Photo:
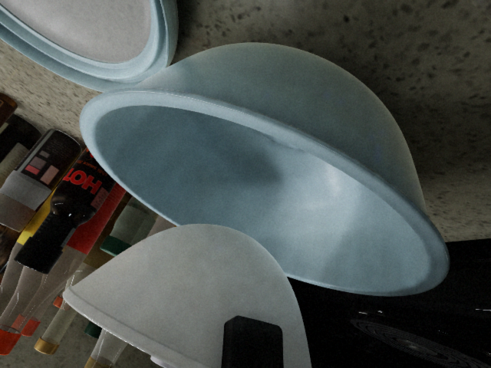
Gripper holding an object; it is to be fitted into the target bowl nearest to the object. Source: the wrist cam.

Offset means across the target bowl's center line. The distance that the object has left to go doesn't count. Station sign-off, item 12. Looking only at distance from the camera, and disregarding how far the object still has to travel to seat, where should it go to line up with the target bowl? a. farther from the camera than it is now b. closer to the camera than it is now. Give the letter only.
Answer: b
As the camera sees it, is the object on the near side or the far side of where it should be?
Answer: the far side
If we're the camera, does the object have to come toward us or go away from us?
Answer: toward us
